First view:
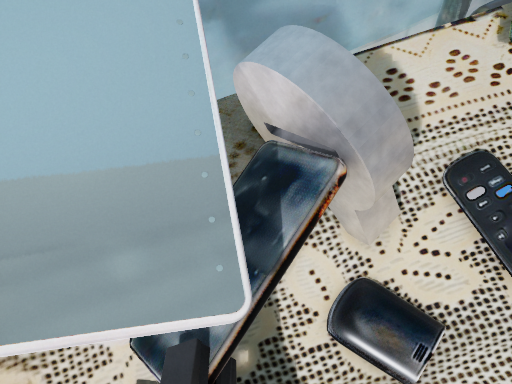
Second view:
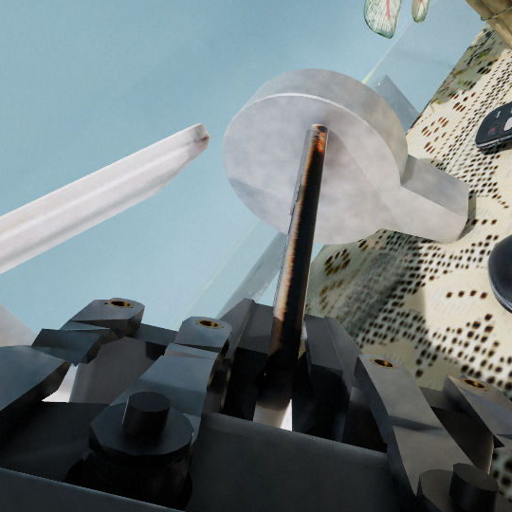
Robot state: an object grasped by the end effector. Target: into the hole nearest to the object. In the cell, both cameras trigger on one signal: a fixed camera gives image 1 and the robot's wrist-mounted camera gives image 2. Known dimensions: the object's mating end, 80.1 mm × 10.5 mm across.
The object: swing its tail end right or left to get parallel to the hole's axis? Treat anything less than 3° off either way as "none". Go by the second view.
Left
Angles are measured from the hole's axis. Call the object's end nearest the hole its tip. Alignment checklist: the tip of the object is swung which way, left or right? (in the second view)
left
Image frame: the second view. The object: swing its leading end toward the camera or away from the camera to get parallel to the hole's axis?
Toward
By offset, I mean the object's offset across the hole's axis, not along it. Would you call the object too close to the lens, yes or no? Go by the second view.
Yes
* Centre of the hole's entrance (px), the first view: [299, 140]
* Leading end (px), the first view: [306, 150]
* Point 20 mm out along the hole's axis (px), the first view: [278, 160]
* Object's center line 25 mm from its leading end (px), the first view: [285, 181]
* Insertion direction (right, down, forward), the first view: [0.71, -0.67, 0.20]
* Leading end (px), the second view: [309, 171]
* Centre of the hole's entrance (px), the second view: [305, 178]
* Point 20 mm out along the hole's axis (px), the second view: [295, 197]
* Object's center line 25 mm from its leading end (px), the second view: [304, 194]
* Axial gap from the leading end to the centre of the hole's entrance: 3.6 mm
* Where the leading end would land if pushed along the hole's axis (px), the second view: [310, 168]
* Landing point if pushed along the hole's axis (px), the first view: [310, 146]
